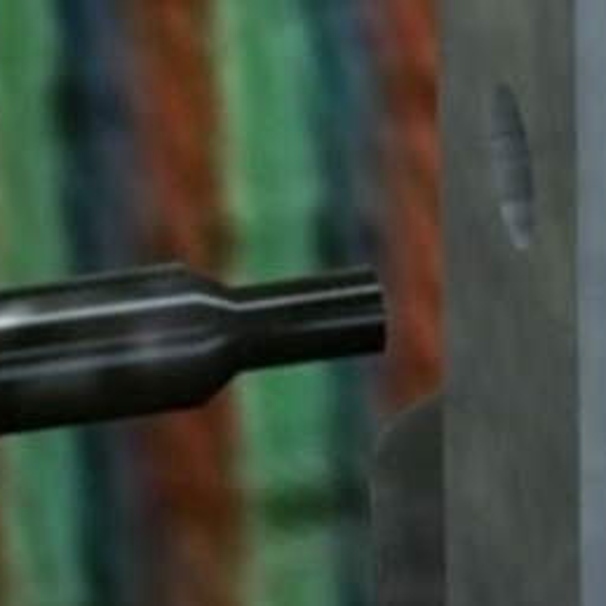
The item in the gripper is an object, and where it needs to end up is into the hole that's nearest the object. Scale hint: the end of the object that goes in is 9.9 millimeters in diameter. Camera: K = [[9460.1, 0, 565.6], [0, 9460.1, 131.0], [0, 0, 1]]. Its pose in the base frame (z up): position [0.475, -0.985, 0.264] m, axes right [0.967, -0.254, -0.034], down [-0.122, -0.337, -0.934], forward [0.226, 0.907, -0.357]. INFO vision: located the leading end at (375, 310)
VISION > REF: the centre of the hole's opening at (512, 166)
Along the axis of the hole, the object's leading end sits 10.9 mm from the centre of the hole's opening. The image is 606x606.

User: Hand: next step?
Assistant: Move the object 8.5 mm up in the image. Then push it straight in.
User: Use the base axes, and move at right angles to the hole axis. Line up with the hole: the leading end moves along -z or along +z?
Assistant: +z
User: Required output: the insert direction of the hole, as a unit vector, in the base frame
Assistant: [1.00, 0.00, 0.00]
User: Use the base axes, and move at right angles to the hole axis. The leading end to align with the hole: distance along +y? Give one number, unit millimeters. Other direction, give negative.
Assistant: 3.7
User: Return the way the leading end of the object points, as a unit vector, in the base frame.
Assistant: [1.00, 0.01, 0.01]
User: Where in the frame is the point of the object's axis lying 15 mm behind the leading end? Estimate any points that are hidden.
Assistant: (161, 339)
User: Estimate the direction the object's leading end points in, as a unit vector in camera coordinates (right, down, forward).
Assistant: [0.96, -0.13, 0.23]
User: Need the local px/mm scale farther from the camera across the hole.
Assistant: 3.2
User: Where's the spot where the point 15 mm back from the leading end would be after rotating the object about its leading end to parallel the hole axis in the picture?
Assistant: (160, 338)
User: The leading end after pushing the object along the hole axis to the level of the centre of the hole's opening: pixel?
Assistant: (529, 290)
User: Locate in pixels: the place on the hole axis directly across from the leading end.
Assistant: (358, 186)
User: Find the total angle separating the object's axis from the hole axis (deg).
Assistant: 1
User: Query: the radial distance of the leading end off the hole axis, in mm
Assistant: 8.6
